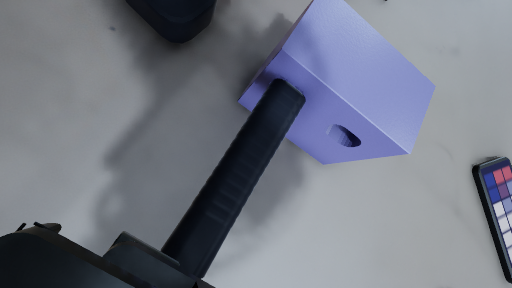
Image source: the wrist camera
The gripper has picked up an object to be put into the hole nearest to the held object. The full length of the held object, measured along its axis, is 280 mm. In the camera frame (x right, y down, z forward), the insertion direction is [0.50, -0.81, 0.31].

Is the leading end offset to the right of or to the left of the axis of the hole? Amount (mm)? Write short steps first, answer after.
Leading end at [288, 91], hole at [287, 93]
Gap along the axis ≈ 0.6 mm
Pushed straight in, it lands at [288, 91]
Its miss has a component of 0.2 px right
Scale that way ≈ 1.34 px/mm
Offset = 0.2 / 1.34 = 0.1 mm
Final answer: 0.1 mm right

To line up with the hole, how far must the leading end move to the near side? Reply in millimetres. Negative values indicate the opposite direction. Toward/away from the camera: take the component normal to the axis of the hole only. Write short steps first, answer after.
Leading end at [288, 91], hole at [287, 93]
Gap along the axis ≈ 0.6 mm
Pushed straight in, it lands at [288, 91]
Its miss has a component of 2.6 px to the near side
Scale that way ≈ 0.73 px/mm
Offset = 2.6 / 0.73 = 3.6 mm
Final answer: -3.6

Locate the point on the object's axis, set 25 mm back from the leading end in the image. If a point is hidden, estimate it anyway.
[272, 117]

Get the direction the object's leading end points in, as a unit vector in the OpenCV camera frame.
[0.50, -0.80, 0.33]

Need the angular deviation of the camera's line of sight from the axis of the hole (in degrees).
58

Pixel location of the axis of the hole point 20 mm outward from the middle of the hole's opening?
[274, 113]

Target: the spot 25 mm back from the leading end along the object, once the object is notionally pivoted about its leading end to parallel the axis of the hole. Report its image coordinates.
[272, 118]
